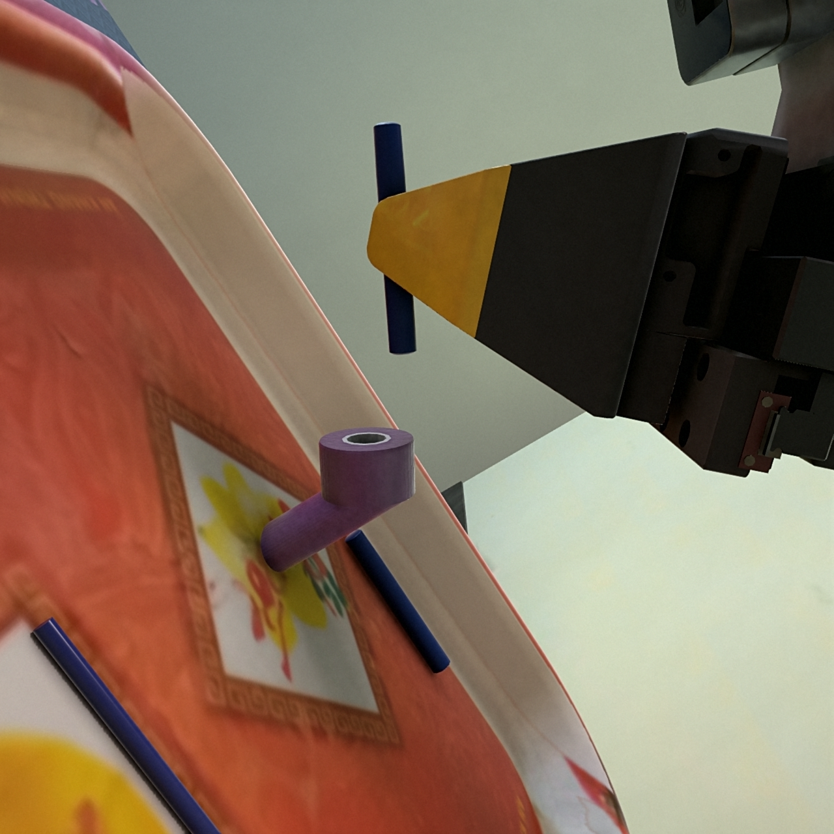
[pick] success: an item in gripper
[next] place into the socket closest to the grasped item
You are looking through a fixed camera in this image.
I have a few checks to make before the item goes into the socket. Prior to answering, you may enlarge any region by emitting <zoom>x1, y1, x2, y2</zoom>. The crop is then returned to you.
<zoom>300, 190, 570, 460</zoom>
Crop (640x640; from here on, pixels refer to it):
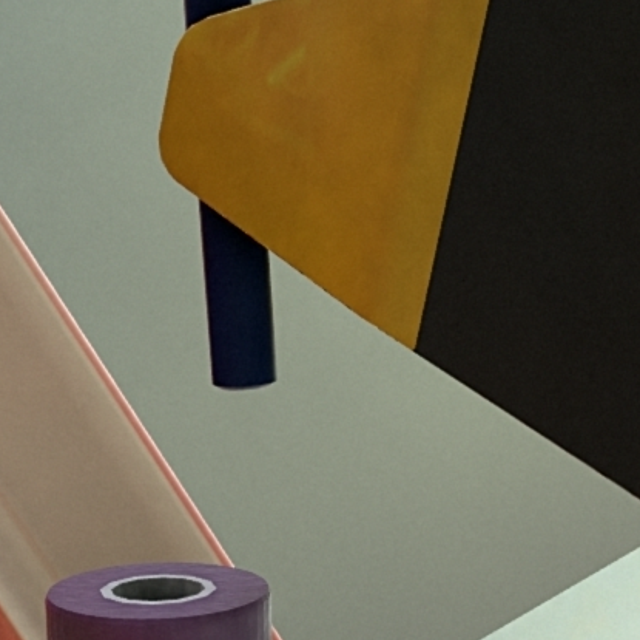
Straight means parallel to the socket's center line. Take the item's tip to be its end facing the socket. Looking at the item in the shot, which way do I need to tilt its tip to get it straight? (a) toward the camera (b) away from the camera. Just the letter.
b
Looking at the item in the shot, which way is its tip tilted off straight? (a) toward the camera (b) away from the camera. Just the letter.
a
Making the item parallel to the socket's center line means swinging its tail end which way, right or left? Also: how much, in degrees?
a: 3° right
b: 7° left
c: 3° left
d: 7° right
a
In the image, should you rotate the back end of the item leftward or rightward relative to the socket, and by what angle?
Rightward, 3°
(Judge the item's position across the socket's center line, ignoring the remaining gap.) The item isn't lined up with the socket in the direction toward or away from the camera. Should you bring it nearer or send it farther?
Nearer
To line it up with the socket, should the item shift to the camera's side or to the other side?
the camera's side
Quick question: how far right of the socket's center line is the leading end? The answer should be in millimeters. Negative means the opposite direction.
+9.9
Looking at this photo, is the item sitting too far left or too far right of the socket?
It's sitting too far right.
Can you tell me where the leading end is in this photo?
(245, 387)
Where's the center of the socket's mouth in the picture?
(158, 589)
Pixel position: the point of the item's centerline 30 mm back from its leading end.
(224, 98)
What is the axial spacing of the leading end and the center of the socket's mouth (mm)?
20.9 mm
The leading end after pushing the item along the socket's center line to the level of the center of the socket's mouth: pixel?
(249, 577)
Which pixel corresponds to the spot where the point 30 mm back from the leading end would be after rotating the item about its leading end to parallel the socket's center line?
(238, 97)
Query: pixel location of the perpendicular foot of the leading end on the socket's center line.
(151, 395)
